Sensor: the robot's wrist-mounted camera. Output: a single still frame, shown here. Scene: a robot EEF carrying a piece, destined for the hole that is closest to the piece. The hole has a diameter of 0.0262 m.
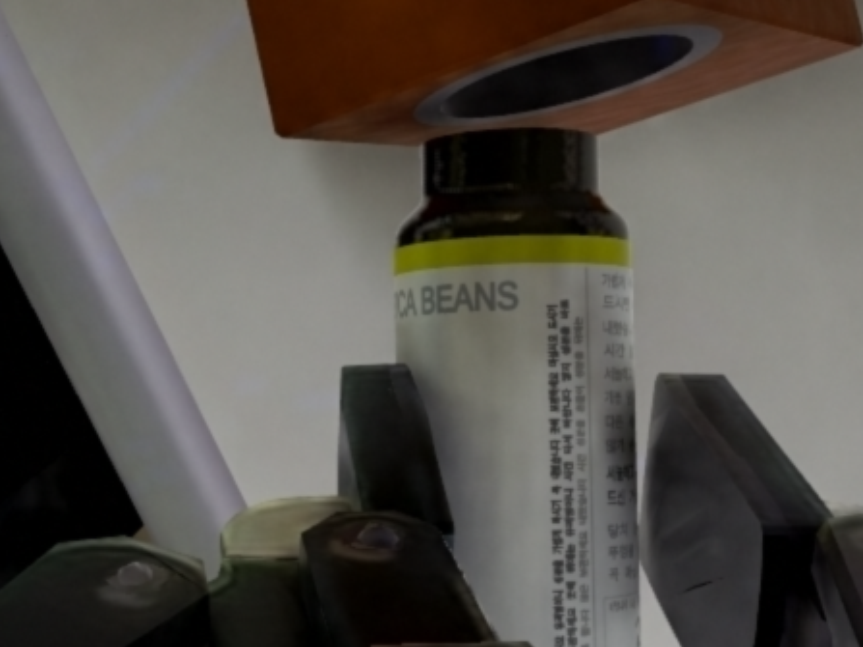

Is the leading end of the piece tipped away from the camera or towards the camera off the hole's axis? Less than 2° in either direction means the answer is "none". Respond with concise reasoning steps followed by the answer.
If it were straight, the piece would be seen about 80° from end-on
It's seen about 81° from end-on
Its tail end leans 81 - 80 = 1° away from the camera, so its leading end points towards the camera
So: none

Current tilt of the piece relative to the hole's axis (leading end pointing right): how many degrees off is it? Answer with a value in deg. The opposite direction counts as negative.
11

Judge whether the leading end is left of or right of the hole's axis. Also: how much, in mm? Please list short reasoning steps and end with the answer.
Leading end at [508, 143], hole at [565, 78]
Gap along the axis ≈ 5.2 mm
Pushed straight in, it lands at [497, 95]
Its miss has a component of 69.3 px left
Scale that way ≈ 9.89 px/mm
Offset = 69.3 / 9.89 = 7.0 mm
So: left, 7.0 mm

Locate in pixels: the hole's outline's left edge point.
[440, 111]

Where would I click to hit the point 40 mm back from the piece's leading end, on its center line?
[517, 530]

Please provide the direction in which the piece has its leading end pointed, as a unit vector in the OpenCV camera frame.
[-0.02, -1.00, 0.03]

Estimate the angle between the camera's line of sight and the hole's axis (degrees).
78°

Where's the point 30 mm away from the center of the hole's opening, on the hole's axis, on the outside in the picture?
[630, 362]

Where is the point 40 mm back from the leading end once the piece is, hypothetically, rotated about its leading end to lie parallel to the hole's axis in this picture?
[594, 522]
